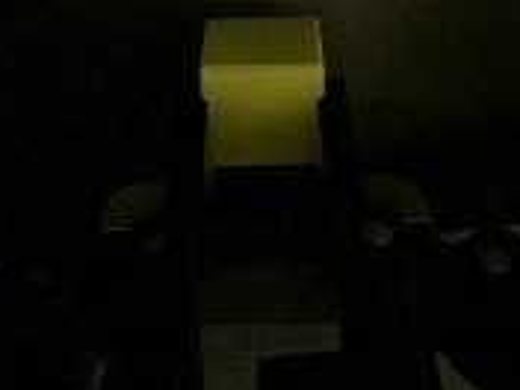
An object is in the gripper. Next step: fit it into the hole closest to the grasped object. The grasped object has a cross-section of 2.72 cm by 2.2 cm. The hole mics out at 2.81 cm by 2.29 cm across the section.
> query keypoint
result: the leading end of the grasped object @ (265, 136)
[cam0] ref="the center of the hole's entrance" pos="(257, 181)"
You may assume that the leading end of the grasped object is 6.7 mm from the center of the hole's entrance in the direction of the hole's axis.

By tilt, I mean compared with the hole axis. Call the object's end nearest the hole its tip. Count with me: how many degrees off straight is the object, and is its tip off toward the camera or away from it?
6 degrees, toward the camera.

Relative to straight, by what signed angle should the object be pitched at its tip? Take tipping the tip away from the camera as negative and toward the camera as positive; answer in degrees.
-6°

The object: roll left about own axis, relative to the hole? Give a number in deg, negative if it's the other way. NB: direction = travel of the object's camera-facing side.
0

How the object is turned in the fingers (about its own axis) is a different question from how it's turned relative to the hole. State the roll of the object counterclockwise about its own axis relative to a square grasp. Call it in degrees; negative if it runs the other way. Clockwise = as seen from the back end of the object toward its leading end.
-1

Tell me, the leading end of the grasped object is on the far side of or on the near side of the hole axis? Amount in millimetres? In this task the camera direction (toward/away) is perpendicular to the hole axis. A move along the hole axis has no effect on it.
8 mm to the far side

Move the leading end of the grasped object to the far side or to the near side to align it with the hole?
Near side
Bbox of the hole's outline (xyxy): [195, 145, 318, 221]
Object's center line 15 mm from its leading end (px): (263, 86)
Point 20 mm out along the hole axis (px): (253, 120)
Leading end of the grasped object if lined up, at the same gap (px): (255, 162)
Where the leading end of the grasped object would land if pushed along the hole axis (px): (266, 156)
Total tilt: 6°
